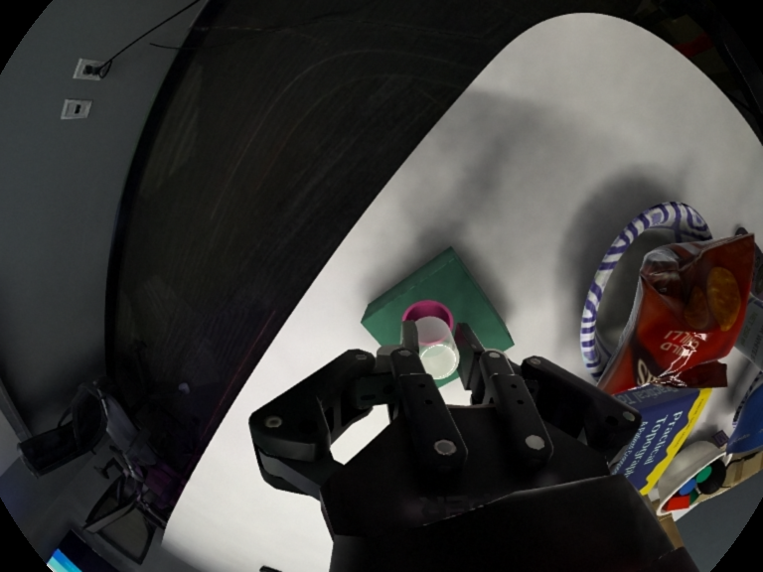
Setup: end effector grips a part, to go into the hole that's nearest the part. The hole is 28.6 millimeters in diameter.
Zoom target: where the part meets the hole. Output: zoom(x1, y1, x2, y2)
zoom(350, 250, 480, 380)
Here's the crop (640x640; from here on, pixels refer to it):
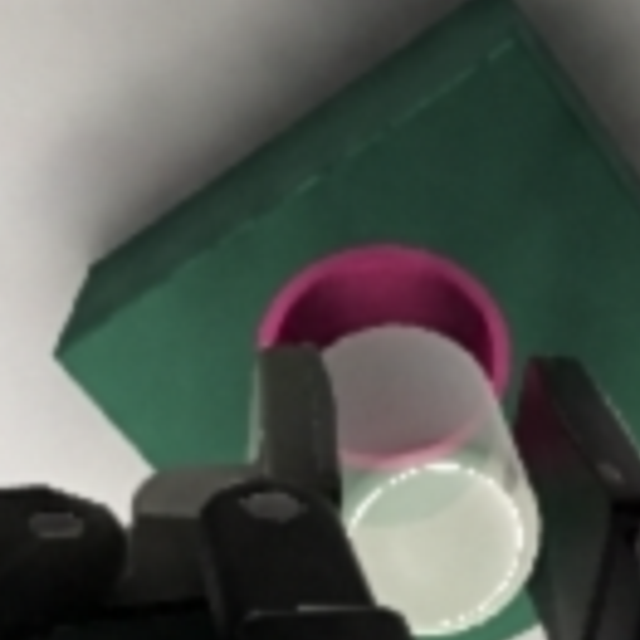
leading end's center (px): [391, 428]
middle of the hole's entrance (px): [383, 362]
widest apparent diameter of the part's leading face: 216 px
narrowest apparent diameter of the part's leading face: 198 px
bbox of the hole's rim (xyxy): [272, 260, 494, 456]
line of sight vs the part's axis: 21°
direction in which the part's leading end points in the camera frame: [0.02, -0.18, 0.98]
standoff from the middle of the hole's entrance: 9.6 mm
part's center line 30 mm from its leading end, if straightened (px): [390, 571]
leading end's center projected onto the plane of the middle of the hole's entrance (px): [391, 390]
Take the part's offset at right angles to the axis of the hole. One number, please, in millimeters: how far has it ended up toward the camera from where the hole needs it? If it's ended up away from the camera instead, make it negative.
-4.2 mm
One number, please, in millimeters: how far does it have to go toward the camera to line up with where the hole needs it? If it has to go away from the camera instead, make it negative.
+4.2 mm
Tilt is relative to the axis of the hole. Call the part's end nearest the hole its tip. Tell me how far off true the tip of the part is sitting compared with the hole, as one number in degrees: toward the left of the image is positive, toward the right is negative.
8°
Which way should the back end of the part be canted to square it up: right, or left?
It should be canted left.
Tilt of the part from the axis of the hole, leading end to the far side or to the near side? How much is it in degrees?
far side, 11°
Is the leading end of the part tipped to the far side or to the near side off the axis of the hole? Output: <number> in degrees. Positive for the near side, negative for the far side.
-11
